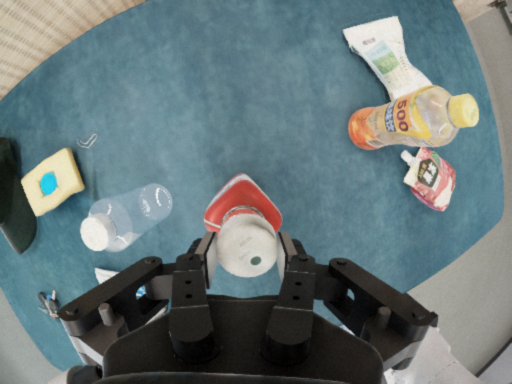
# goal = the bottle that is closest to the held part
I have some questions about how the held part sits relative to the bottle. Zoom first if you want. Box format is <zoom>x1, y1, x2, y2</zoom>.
<zoom>190, 180, 300, 290</zoom>
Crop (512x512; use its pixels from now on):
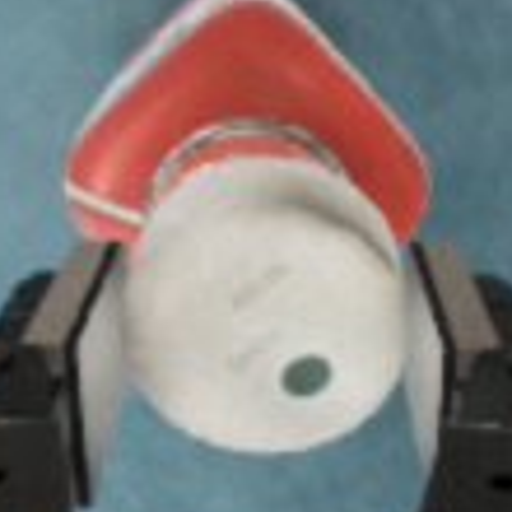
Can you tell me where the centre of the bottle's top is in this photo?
x=253, y=256
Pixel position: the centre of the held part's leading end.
x=267, y=281
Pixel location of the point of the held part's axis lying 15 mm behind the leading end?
x=265, y=329
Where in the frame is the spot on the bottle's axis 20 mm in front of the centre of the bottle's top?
x=258, y=299
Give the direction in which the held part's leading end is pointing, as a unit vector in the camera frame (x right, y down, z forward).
[-0.01, -0.26, 0.97]
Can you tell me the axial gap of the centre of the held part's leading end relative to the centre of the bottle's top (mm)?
11.3 mm
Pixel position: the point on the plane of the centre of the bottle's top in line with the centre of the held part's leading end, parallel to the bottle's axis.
x=264, y=257
